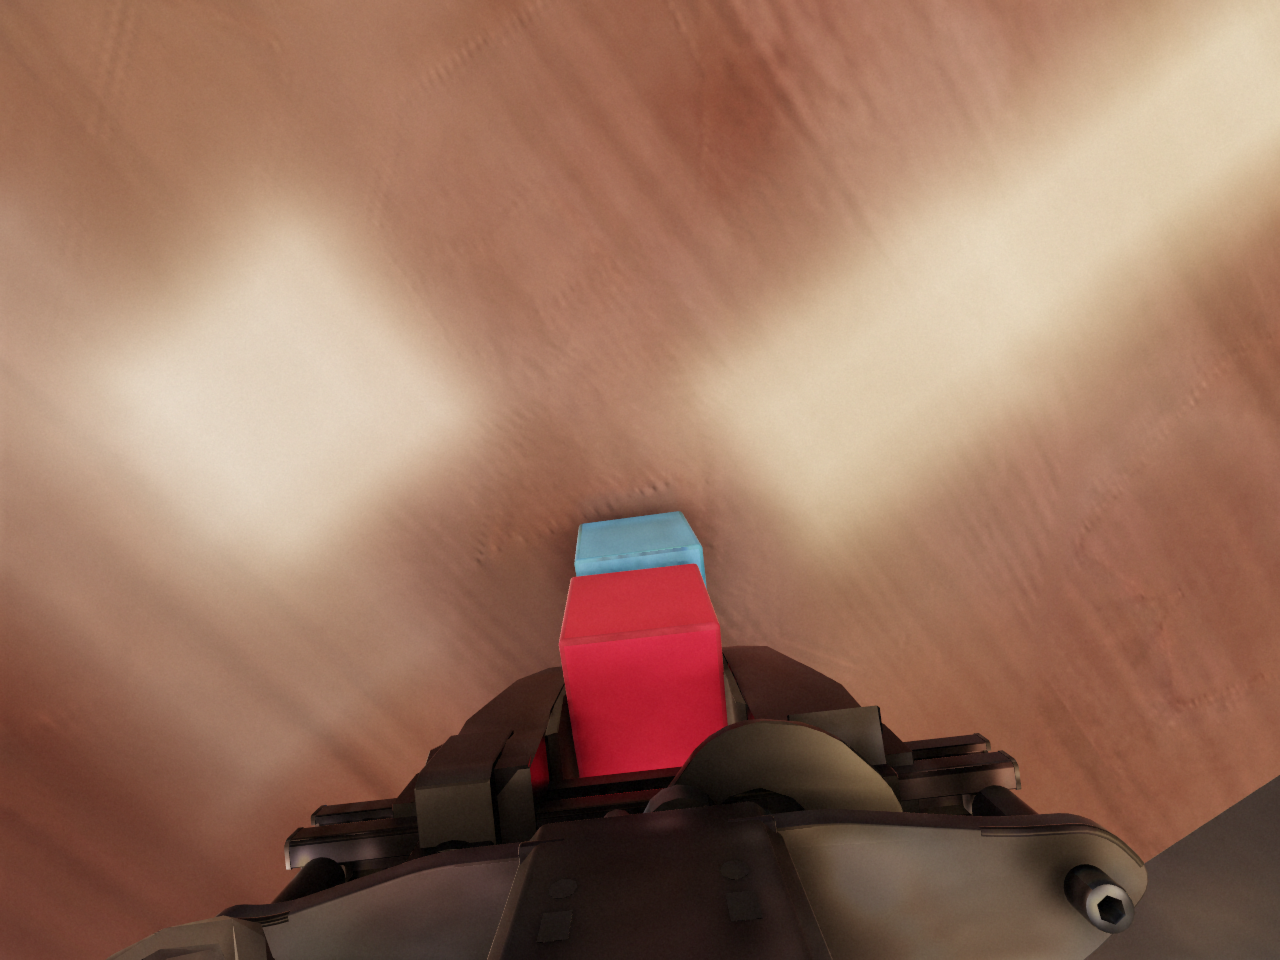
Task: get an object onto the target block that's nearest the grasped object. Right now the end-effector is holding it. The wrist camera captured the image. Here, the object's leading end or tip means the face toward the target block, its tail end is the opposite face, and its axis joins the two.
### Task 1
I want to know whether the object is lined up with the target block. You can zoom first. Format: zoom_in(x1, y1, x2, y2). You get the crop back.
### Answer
zoom_in(410, 500, 870, 960)
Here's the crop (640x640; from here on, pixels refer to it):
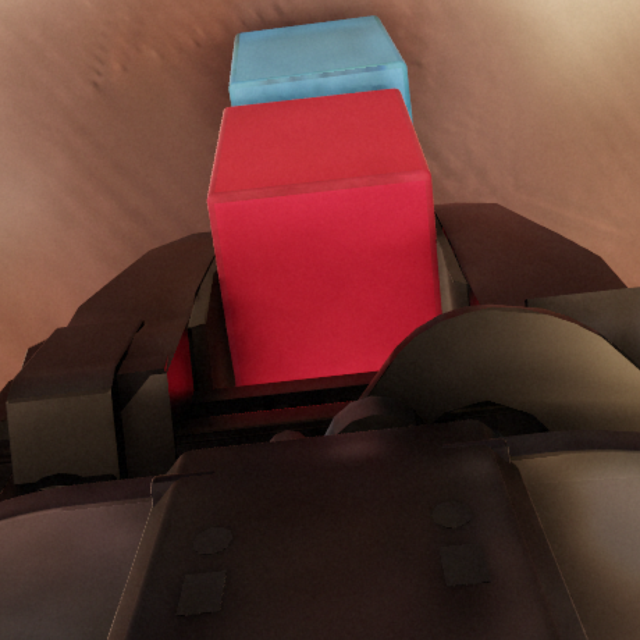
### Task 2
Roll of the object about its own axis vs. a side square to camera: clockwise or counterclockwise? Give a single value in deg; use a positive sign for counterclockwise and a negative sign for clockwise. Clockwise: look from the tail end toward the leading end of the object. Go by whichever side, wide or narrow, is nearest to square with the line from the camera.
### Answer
2
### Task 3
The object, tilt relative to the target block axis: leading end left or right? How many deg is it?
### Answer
right, 2°
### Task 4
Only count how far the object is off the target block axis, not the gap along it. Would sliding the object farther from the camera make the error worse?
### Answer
Yes
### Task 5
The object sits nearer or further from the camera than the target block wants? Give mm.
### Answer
Further, 3.5 mm.
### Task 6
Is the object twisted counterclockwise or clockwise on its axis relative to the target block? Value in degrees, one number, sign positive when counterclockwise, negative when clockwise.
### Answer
-1
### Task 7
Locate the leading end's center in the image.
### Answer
(331,265)
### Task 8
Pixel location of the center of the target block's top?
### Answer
(339,239)
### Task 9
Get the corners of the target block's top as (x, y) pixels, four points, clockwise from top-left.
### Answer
(225,84), (408,58), (442,378), (277,404)
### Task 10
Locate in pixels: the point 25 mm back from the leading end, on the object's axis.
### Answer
(339,370)
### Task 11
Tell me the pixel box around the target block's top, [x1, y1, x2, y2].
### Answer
[225, 58, 442, 404]
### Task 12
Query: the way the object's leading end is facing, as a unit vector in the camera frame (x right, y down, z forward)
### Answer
[-0.03, -0.24, 0.97]
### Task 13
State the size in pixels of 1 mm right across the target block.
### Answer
6.0
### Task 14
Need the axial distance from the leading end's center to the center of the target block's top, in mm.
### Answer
1.5 mm
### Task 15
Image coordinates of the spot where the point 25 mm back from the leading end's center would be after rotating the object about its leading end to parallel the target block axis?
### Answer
(346,368)
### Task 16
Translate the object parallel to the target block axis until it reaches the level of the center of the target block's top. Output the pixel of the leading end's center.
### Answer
(330,260)
